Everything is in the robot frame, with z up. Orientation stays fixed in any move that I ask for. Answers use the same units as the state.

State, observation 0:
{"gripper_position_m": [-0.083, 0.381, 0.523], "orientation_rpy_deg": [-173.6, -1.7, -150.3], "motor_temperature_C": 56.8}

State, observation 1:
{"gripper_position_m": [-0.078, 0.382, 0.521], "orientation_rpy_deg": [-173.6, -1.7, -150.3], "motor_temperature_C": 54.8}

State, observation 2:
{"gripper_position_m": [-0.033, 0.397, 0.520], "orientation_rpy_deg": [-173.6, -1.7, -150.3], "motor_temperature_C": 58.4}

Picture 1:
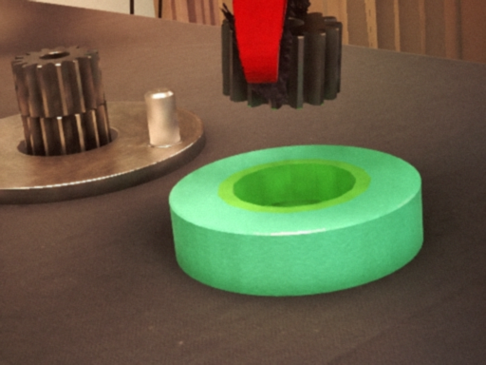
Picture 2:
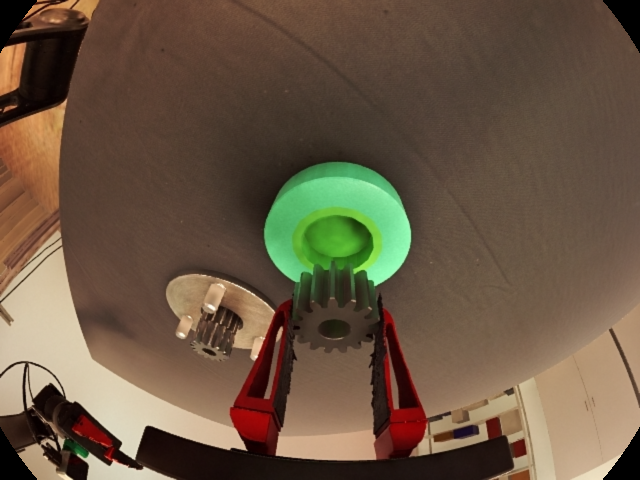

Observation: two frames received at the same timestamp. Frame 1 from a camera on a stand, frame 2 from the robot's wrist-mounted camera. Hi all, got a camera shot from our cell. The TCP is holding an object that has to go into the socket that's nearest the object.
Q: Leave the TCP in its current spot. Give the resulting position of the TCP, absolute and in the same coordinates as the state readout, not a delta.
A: [-0.033, 0.397, 0.520]
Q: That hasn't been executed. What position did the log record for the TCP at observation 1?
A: [-0.078, 0.382, 0.521]
